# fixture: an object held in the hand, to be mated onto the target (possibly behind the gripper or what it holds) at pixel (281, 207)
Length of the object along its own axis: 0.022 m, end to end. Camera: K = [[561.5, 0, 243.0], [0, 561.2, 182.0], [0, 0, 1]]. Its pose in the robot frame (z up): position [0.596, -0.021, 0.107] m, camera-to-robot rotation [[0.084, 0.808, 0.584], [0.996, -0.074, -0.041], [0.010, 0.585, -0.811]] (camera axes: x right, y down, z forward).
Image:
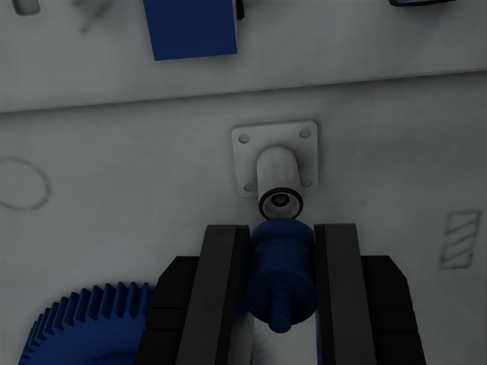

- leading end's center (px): [283, 248]
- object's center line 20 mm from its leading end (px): [280, 318]
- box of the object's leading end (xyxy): [246, 216, 320, 278]
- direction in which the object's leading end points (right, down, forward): [0.09, -0.44, 0.89]
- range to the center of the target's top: 10.5 cm
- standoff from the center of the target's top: 5.1 mm
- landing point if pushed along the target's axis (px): [281, 230]
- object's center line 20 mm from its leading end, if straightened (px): [291, 335]
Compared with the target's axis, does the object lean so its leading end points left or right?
right
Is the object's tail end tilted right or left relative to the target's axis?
left
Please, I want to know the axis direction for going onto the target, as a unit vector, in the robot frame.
[0.00, 0.00, -1.00]
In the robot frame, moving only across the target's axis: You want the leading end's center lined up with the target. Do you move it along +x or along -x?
-x
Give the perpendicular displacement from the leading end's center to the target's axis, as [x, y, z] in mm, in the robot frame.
[-5.7, 0.2, 0.0]
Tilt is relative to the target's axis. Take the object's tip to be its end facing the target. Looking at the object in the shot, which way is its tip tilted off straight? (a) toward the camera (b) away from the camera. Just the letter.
b
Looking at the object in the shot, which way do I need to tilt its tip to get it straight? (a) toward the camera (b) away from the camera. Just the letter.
a
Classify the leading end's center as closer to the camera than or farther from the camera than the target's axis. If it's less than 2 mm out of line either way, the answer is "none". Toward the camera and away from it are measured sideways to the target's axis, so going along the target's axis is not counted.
farther
